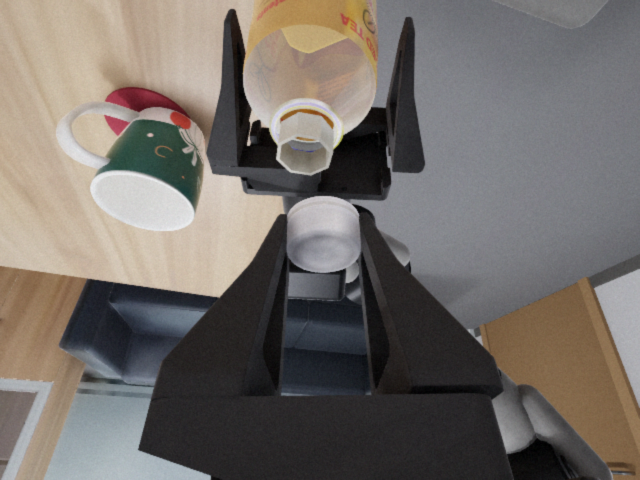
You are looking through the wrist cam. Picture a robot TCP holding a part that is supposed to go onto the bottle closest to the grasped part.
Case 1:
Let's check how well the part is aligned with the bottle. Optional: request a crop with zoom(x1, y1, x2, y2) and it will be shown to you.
zoom(220, 100, 420, 300)
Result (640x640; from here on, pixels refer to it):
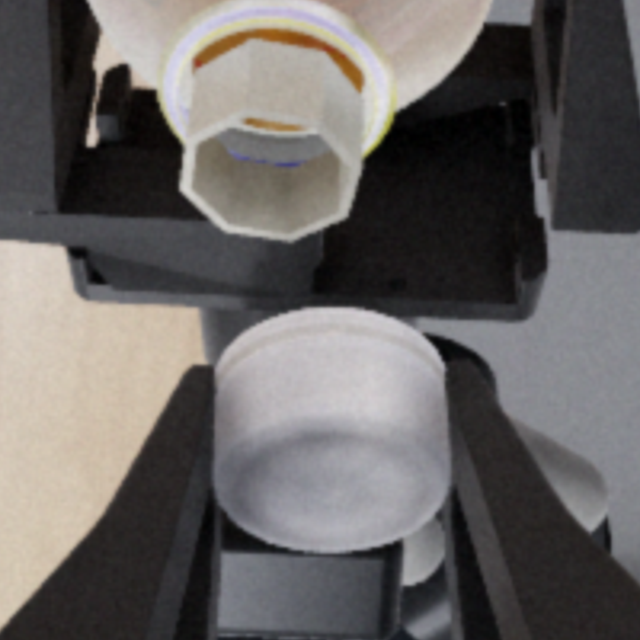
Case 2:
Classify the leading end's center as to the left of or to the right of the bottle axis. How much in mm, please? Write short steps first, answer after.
Leading end at (330, 390), bottle at (269, 179)
Gap along the axis ≈ 23.3 mm
Pushed straight on, it lands at (336, 250)
Its miss has a component of 70.7 px to the right
Scale that way ≈ 7.53 px/mm
Offset = 70.7 / 7.53 = 9.4 mm
Final answer: 9.4 mm right
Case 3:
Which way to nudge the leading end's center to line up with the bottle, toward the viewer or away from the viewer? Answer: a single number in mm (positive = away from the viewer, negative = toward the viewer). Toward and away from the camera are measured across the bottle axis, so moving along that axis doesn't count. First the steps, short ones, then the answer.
Leading end at (330, 390), bottle at (269, 179)
Gap along the axis ≈ 23.3 mm
Pushed straight on, it lands at (336, 250)
Its miss has a component of 66.0 px away from the viewer
Scale that way ≈ 5.18 px/mm
Offset = 66.0 / 5.18 = 12.7 mm
Final answer: -12.7
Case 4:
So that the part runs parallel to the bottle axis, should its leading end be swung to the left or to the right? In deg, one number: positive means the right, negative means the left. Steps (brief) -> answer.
Leading end at (330, 390)
10 mm back along its center line: (331, 452)
If it were straight, that would be at (327, 457)
The difference has a component of 3.6 px to the right
At about 8.17 px/mm, that's 3.6 / 8.17 = 0.4 mm
Its tail end leans asin(0.4 / 10) = 2° that way, so its leading end points to the left
Final answer: 2
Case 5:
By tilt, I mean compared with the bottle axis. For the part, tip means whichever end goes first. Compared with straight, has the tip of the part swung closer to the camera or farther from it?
farther
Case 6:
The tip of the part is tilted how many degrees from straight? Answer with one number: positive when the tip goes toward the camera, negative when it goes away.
-7°
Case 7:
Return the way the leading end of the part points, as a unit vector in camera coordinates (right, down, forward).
[-0.01, -0.79, 0.61]
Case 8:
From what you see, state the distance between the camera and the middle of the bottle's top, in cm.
15.3 cm
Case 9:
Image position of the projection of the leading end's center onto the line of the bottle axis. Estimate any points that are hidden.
(257, 324)
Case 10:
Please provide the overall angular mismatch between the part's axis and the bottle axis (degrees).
7
